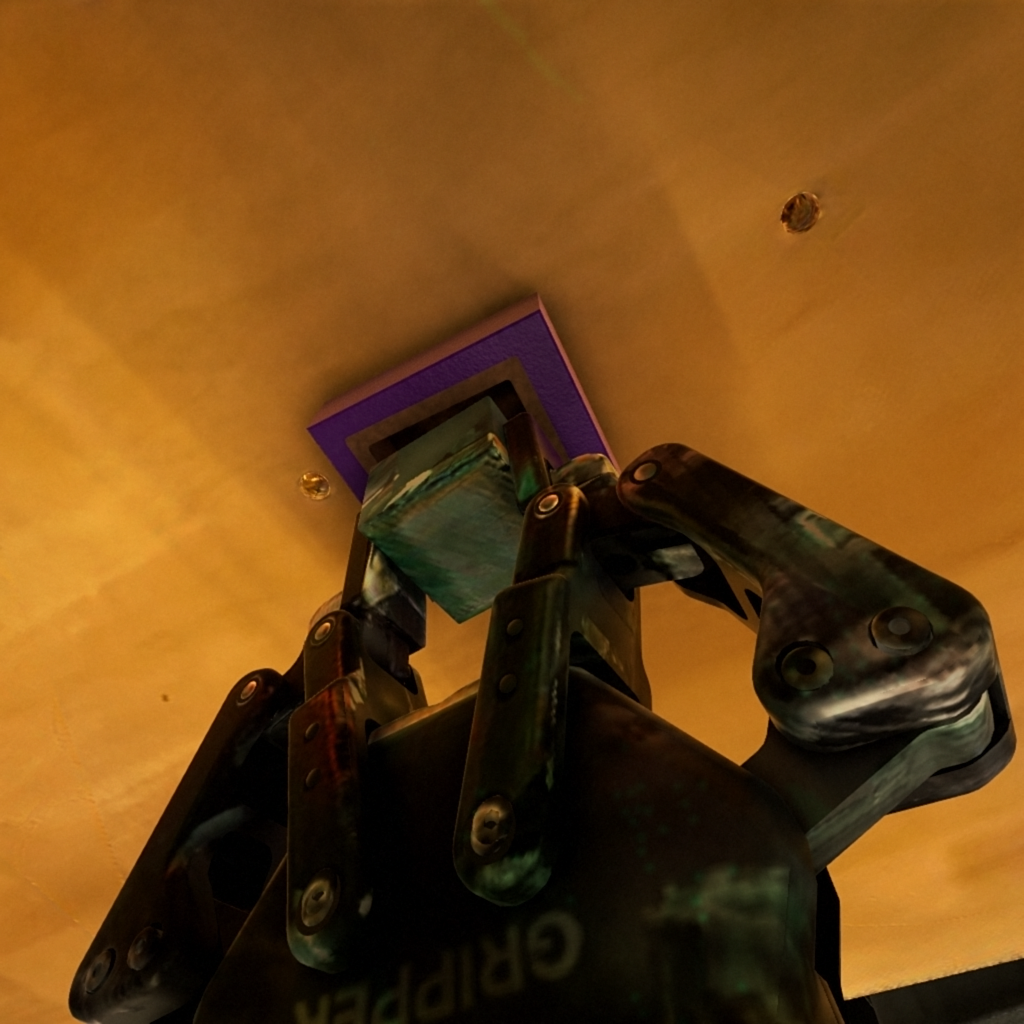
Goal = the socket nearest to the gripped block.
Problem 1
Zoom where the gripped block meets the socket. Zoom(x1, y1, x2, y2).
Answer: zoom(310, 210, 740, 640)
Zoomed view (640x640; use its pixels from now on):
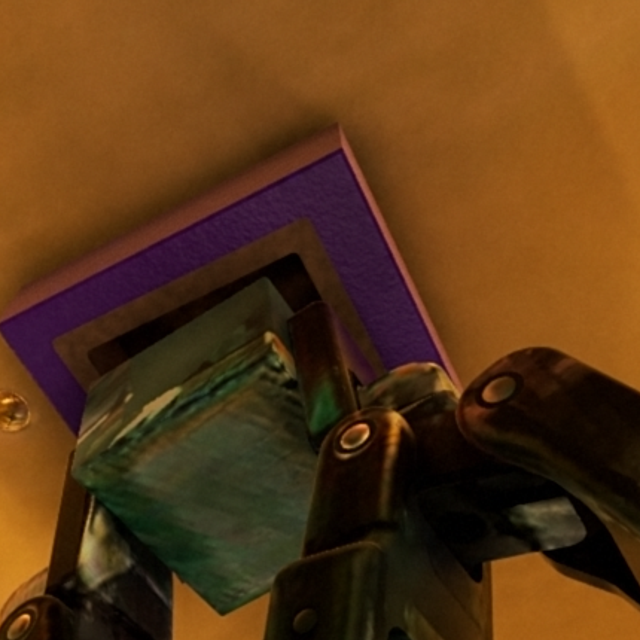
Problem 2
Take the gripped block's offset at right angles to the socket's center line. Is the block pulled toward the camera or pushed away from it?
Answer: pulled
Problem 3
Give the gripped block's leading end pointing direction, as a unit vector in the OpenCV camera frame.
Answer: [-0.09, -0.58, 0.81]
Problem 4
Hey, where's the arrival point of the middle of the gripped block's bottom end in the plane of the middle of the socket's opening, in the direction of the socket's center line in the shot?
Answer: (241, 394)
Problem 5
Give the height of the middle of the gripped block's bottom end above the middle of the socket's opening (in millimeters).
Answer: 5.1
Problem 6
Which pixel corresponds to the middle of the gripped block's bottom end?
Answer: (239, 407)
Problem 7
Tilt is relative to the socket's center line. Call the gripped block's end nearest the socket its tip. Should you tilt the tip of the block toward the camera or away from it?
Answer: away
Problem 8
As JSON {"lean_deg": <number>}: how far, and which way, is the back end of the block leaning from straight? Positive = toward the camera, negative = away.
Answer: {"lean_deg": -5}
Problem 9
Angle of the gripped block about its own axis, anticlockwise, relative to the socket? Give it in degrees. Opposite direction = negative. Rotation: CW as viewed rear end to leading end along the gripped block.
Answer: 6
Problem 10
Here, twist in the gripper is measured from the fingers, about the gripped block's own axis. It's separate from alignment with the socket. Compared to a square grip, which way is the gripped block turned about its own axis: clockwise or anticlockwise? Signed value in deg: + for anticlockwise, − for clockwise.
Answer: 1
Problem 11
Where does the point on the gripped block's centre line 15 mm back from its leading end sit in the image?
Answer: (242, 455)
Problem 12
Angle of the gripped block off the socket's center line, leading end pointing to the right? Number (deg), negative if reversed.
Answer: -5
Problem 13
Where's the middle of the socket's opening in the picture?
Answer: (248, 404)
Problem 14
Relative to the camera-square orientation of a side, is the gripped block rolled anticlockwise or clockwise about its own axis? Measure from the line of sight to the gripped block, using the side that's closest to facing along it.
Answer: anticlockwise
